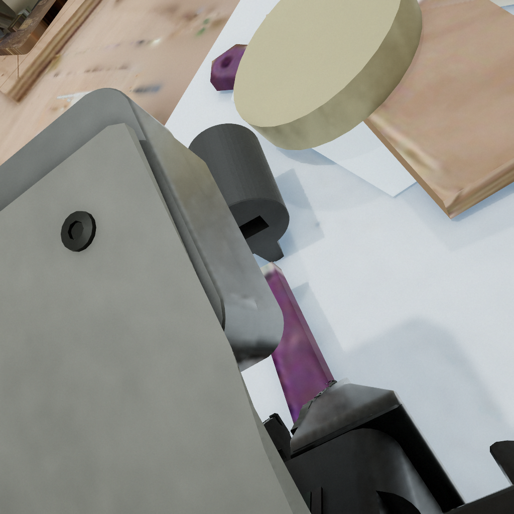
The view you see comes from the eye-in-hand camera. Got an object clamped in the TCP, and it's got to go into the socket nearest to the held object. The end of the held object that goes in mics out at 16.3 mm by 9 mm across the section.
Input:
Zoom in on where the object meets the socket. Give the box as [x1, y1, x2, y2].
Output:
[160, 190, 370, 400]
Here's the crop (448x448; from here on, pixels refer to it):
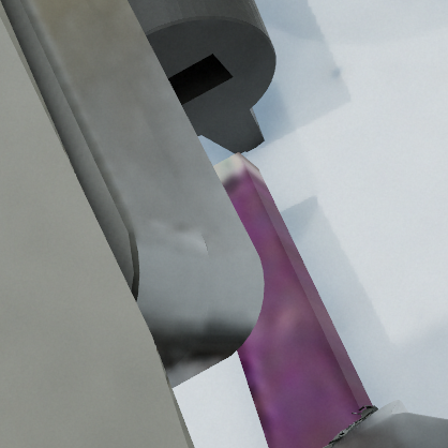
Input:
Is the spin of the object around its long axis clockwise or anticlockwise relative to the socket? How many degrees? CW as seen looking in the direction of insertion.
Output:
anticlockwise, 2.9 degrees
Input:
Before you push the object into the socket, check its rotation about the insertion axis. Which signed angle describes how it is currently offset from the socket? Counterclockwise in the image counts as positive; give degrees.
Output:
+2.9°
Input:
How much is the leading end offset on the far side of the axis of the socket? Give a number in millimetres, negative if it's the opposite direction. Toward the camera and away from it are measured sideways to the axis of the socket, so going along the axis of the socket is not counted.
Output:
9.3
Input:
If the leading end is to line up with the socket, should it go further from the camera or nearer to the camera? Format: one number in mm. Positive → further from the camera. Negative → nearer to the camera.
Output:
-9.3
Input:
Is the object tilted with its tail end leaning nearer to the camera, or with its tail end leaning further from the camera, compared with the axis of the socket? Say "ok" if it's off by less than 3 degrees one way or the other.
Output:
ok
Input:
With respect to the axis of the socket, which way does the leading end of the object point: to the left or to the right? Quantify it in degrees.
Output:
left, 3.0 degrees
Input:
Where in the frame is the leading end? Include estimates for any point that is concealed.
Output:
[219, 174]
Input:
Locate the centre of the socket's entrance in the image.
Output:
[187, 85]
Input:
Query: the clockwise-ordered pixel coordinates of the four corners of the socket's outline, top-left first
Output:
[141, 93], [212, 53], [233, 77], [164, 114]
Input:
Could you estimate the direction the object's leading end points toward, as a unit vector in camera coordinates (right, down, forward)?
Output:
[-0.30, -0.76, 0.57]
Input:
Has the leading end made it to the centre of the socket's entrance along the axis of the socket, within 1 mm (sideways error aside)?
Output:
no
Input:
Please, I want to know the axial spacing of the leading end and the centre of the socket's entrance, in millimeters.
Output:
17.6 mm
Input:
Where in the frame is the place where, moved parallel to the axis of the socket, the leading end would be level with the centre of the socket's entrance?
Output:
[198, 109]
